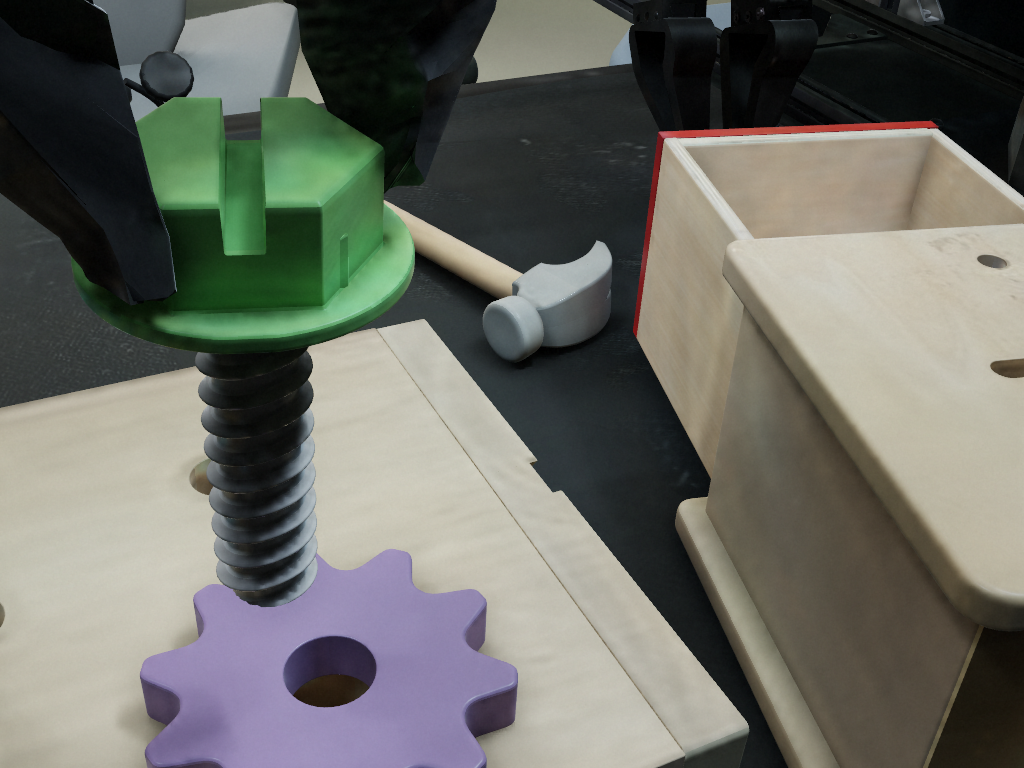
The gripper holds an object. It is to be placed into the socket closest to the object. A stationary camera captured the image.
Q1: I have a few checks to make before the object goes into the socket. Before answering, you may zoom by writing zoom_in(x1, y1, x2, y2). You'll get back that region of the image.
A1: zoom_in(0, 148, 620, 768)
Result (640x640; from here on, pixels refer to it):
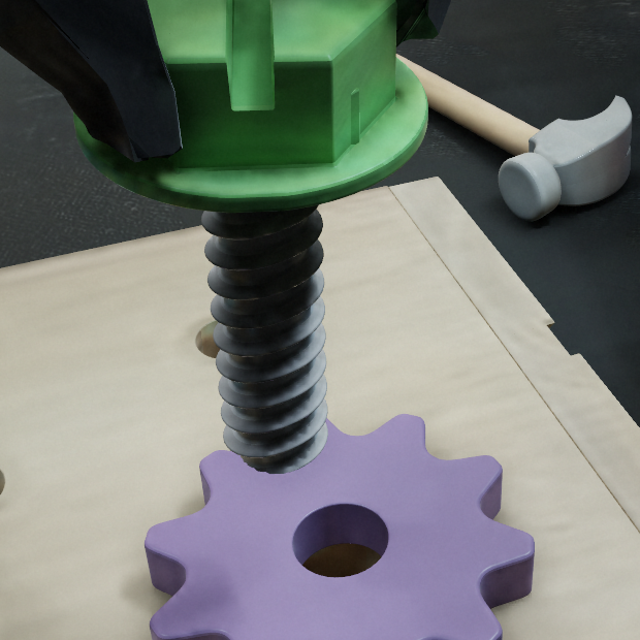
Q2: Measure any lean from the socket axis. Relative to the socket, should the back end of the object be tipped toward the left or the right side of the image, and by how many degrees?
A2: Toward the left side, 2 degrees
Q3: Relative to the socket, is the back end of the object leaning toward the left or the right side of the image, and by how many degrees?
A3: Toward the right side, 2 degrees
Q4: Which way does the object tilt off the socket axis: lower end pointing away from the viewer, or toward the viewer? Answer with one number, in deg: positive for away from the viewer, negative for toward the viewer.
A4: 2
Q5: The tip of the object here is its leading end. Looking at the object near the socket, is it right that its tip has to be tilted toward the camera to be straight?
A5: Yes
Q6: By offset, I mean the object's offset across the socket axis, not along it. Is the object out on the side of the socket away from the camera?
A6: No
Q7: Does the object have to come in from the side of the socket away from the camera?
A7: No
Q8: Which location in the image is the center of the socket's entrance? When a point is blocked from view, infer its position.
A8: (340, 538)
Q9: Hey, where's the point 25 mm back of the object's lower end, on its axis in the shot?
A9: (273, 282)
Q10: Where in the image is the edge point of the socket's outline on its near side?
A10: (344, 576)
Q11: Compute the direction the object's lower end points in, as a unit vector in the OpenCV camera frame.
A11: [-0.08, 0.80, 0.60]
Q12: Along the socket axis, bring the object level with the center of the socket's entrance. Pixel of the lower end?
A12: (295, 571)
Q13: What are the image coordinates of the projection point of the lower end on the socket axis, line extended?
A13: (332, 409)
